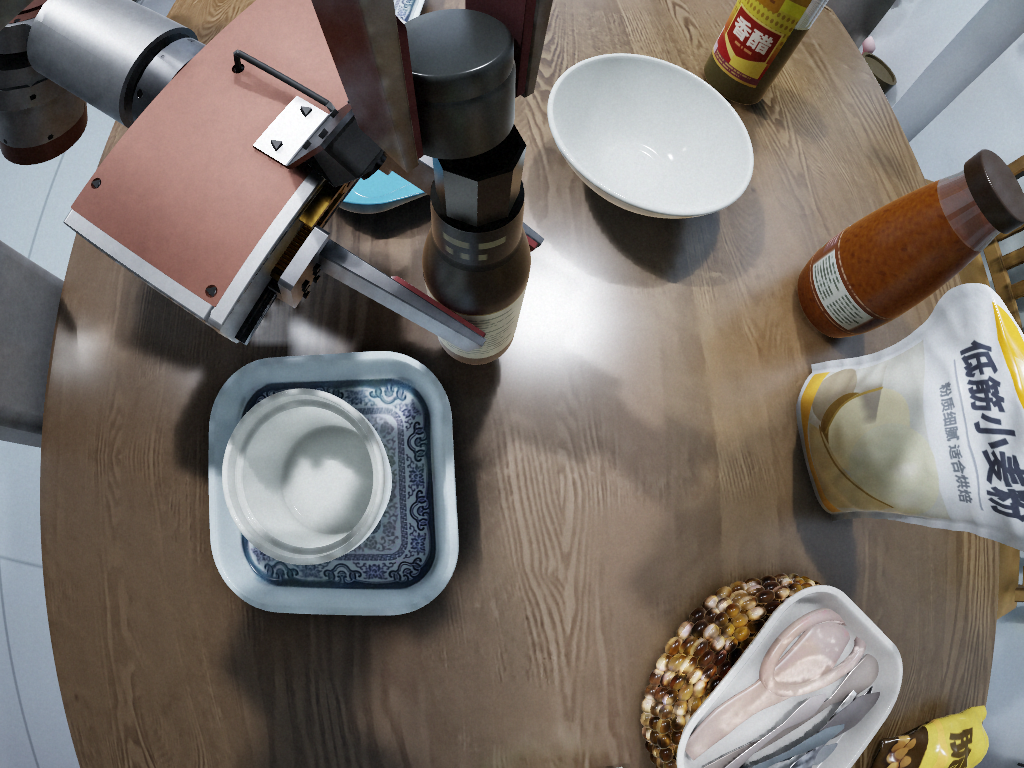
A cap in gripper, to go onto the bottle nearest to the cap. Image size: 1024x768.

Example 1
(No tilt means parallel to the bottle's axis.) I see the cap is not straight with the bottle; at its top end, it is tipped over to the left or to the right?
It is tipped to the left.
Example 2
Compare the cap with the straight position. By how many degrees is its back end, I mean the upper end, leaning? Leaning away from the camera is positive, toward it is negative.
+3°
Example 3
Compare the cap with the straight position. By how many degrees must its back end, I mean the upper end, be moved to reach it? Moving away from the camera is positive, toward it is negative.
-3°
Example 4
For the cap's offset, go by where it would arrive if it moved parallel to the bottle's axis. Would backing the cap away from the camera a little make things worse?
Yes
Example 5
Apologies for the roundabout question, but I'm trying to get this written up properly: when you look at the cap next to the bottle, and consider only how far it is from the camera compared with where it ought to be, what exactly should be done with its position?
Move it closer to the camera
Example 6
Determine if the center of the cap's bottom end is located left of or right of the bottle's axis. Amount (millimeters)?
left, 6.0 mm
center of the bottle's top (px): (478, 144)
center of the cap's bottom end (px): (456, 117)
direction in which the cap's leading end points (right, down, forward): [-0.01, 0.26, 0.97]
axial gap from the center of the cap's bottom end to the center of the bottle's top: 5.2 mm
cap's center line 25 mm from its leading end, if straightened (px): (454, 47)
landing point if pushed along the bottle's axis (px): (456, 129)
